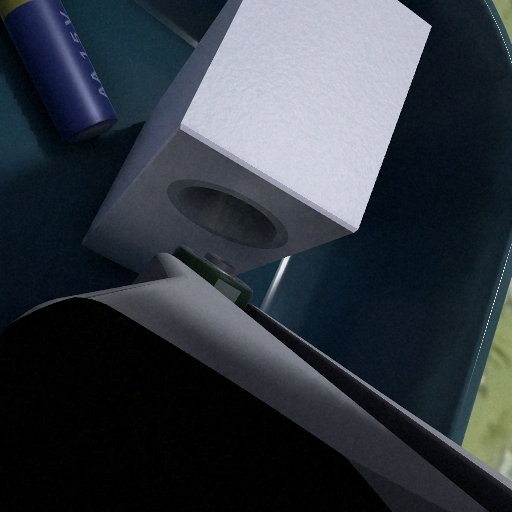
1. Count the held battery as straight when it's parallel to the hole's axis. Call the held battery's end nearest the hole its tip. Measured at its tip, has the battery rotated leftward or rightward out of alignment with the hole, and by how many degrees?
Rightward, 9°

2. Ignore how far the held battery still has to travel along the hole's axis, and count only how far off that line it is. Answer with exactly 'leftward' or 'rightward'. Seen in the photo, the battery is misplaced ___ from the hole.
rightward

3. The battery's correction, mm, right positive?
-2.0 mm

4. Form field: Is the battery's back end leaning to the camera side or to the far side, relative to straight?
The back end leans 20° to the far side.

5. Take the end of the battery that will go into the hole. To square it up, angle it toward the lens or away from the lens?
Away from the lens
